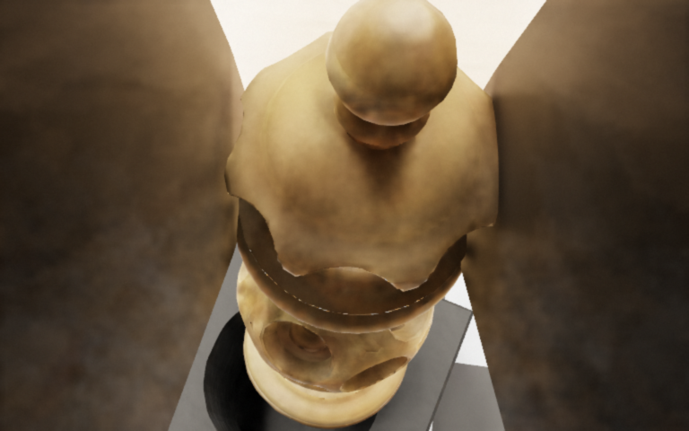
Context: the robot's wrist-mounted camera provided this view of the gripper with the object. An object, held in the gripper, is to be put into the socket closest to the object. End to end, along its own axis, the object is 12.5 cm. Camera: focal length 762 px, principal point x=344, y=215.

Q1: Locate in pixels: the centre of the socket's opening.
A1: x=293, y=377

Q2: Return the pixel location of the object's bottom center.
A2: x=326, y=343

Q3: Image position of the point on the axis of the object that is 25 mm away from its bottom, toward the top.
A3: x=329, y=321

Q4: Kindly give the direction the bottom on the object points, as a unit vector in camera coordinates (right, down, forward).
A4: [-0.04, 0.33, 0.94]

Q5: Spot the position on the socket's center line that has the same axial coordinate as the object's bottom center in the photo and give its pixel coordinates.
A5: x=291, y=374

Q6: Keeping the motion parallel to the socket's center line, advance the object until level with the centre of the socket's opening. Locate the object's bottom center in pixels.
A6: x=328, y=346

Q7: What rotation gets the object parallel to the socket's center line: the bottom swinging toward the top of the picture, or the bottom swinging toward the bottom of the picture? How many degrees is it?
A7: Up, 1°

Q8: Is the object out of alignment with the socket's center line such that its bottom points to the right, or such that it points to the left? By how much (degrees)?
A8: Left, 5°

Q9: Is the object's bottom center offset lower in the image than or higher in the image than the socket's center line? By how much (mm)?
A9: Higher, 6.8 mm

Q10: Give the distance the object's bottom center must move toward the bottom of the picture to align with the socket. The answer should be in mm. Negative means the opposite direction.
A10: 6.8
